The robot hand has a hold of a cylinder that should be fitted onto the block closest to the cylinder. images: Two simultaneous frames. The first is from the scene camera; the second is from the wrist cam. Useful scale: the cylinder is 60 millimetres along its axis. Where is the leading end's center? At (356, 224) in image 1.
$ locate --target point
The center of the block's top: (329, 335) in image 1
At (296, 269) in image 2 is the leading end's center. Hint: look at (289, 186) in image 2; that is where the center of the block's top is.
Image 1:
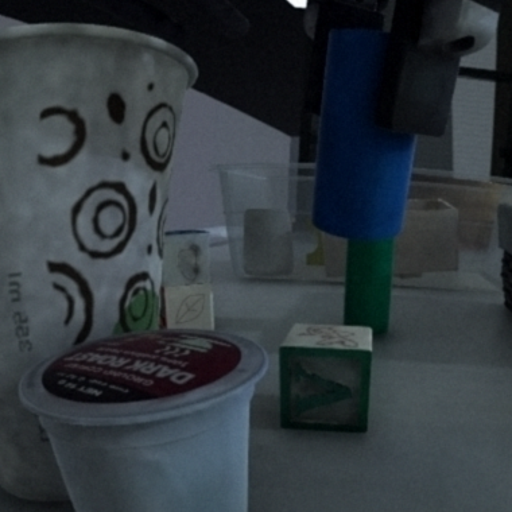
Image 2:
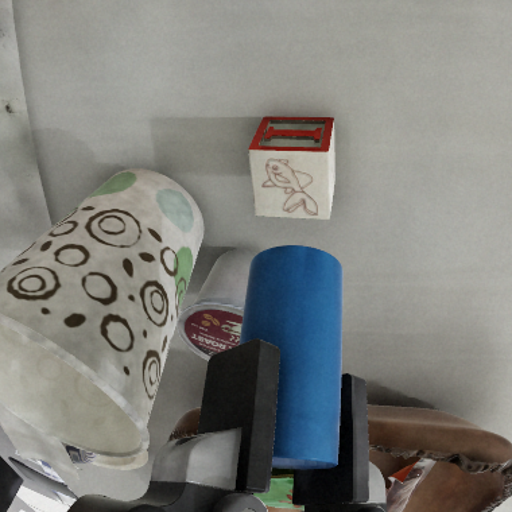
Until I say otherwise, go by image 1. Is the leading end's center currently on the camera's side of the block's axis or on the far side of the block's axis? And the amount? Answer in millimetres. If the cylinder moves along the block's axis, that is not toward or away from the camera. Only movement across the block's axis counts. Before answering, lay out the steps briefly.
Image 1: leading end at (356, 224), block at (329, 335)
Image 2: leading end at (296, 269), block at (289, 186)
Let g be the gap along the axis, d the offset away from image 1's camera, and s the offset to the right in image 1
s ≈ 7.4 mm
In image 1 it looks 35.7 mm out along the axis: 0.96 g + 0.27 d - 0.01 s = 35.7
In image 2 it looks 24.7 mm out along the axis: 0.56 g - 0.78 d - 0.27 s = 24.7
Solving: g = 39.0 mm, d = -6.2 mm
=> 6.2 mm to the camera's side
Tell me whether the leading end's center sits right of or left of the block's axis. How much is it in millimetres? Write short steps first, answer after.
Leading end at (356, 224), block at (329, 335)
Gap along the axis ≈ 38.8 mm
Pushed straight on, it lands at (350, 341)
Its miss has a component of 21.7 px right
Scale that way ≈ 2.93 px/mm
Offset = 21.7 / 2.93 = 7.4 mm
=> 7.4 mm right
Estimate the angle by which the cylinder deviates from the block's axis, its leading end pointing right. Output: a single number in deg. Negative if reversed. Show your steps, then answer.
Leading end at (356, 224)
50 mm back along its center line: (375, 67)
If it were straight, that would be at (365, 73)
The difference has a component of 8.5 px right
At about 3.33 px/mm, that's 8.5 / 3.33 = 2.6 mm
Its back end leans asin(2.6 / 50) = 3° that way, so its leading end points left
=> -3
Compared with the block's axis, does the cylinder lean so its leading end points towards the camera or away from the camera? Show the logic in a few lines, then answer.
If it were straight, the cylinder would be seen about 88° from end-on
It's seen about 71° from end-on
Its back end leans 88 - 71 = 17° towards the camera, so its leading end points away from the camera
=> Away
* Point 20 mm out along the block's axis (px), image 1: (331, 278)
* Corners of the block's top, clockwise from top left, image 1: (293, 322), (371, 326), (372, 350), (278, 345)
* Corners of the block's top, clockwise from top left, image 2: (247, 149), (329, 151), (330, 219), (254, 216)
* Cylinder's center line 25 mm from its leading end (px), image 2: (290, 343)
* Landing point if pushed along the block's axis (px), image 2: (310, 199)
